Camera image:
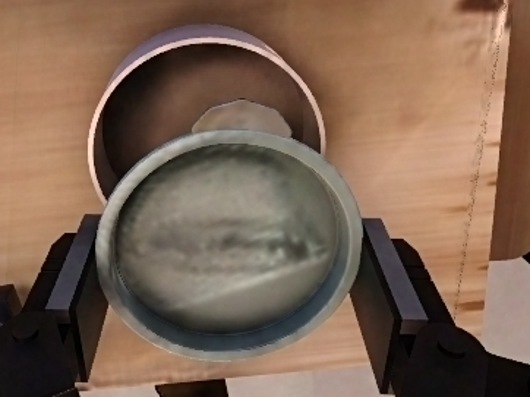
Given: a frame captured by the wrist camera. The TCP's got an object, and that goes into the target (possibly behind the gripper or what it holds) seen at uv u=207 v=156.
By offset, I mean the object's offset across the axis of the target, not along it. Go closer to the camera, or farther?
Closer.
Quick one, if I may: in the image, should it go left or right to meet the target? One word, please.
left
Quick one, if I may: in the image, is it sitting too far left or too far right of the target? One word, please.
right
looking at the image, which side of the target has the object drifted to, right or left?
right
